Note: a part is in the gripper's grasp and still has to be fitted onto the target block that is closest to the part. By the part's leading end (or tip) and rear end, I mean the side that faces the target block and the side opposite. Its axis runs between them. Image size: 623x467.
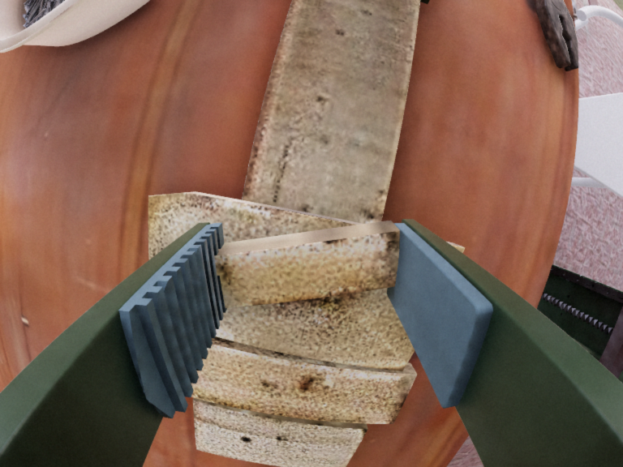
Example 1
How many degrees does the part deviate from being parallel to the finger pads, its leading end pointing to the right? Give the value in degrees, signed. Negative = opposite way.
0
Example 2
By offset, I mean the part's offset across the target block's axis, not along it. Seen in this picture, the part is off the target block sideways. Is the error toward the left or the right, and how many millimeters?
Toward the right, 3.3 mm
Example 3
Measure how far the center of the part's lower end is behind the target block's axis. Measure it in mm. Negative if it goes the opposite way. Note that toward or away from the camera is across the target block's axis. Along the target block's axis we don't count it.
-11.1
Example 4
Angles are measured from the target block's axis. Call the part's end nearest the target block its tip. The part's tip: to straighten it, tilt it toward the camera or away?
Away, by 11°.
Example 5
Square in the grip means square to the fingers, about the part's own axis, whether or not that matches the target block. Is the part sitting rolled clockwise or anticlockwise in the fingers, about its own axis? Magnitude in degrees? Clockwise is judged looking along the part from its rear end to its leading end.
7 degrees anticlockwise
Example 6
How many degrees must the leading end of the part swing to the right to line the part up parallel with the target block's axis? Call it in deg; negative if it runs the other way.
+1
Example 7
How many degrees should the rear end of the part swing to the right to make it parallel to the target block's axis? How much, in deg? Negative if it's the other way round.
-1
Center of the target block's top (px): (294, 288)
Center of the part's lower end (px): (306, 258)
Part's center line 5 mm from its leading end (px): (307, 266)
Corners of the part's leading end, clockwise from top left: (217, 243), (390, 219), (392, 271), (230, 292)
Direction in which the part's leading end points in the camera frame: [-0.03, -0.35, 0.93]
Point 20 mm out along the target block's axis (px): (292, 315)
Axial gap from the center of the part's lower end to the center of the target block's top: 5.5 mm
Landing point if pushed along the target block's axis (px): (306, 254)
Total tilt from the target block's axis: 11 degrees
